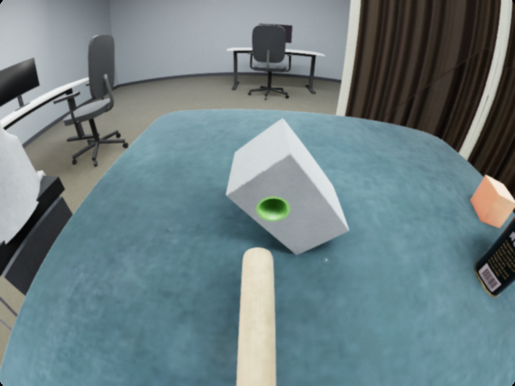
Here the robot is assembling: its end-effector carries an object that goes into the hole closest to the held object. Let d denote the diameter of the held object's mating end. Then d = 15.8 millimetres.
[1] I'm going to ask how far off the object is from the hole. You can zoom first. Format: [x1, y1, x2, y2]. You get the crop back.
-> [170, 160, 370, 360]
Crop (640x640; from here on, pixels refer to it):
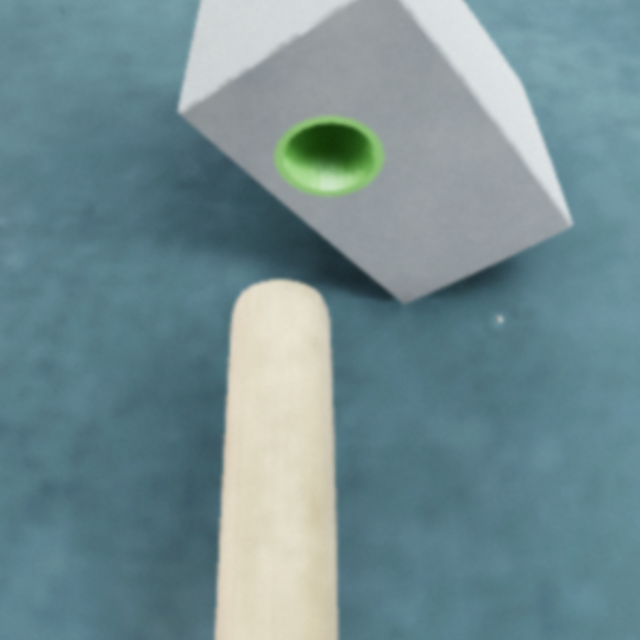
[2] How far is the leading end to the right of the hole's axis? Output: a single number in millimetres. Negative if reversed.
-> -8.8
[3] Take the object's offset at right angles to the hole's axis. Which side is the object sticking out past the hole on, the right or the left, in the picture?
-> left
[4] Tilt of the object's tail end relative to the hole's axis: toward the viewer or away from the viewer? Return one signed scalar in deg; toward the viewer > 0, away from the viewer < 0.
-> 1
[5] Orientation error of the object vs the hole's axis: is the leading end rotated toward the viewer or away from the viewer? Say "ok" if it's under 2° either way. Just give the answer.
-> ok
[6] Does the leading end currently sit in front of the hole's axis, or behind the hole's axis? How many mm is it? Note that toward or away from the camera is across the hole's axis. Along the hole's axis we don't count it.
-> in front, 2.0 mm
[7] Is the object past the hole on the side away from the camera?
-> No
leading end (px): (281,298)
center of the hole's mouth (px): (329,158)
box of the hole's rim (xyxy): [283, 123, 375, 190]
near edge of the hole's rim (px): (330,122)
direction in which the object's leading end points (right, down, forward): [0.02, -0.62, 0.78]
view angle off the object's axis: 54°
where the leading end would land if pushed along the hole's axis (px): (284,151)
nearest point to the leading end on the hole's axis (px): (335,304)
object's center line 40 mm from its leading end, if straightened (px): (275,538)
